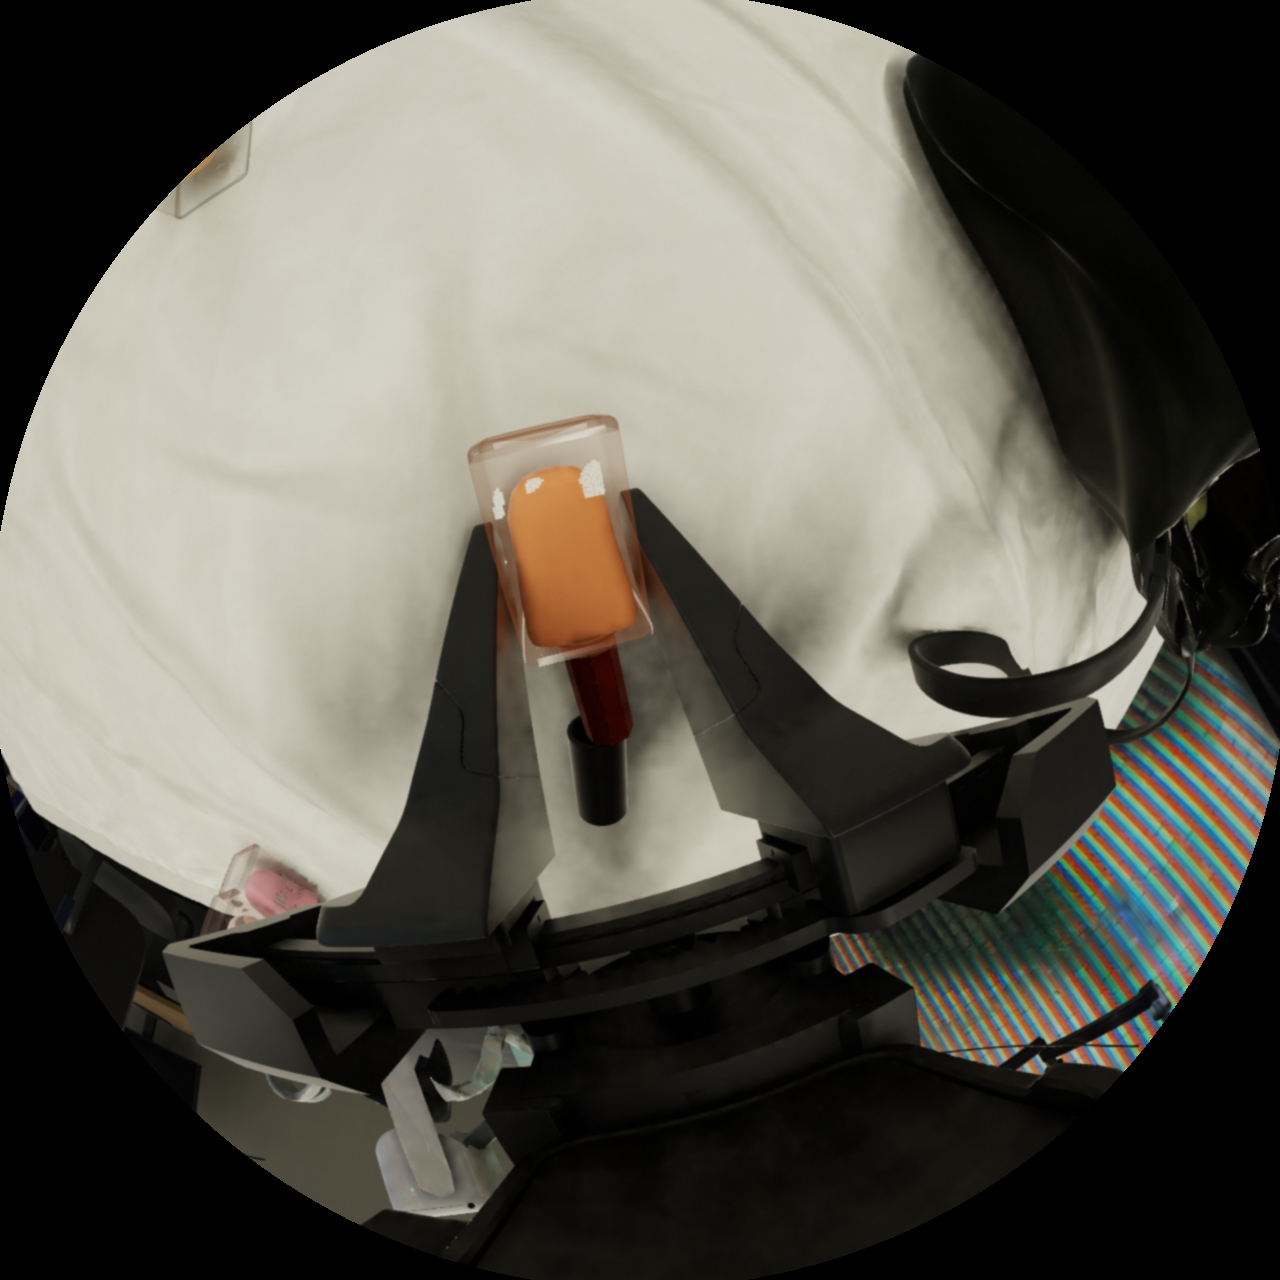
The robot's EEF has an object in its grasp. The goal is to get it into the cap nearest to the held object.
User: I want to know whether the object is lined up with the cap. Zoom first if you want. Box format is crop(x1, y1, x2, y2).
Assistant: crop(480, 570, 720, 810)
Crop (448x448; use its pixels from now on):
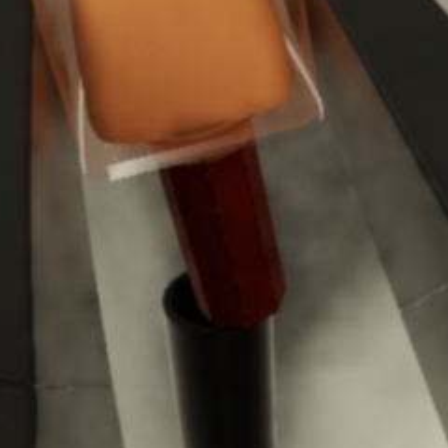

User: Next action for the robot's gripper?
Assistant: Tilt the object's rear end 9° to the right and 2° away from the viewer, pivoting on its leading end. Move the object 3.7 mm to the left and 6.8 mm away from the viewer. Then push it straight in.

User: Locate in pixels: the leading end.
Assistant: [242, 297]

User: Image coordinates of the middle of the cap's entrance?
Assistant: [216, 295]

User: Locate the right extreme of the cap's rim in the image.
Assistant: [263, 293]

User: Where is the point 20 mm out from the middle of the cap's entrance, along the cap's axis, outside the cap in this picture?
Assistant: [209, 184]
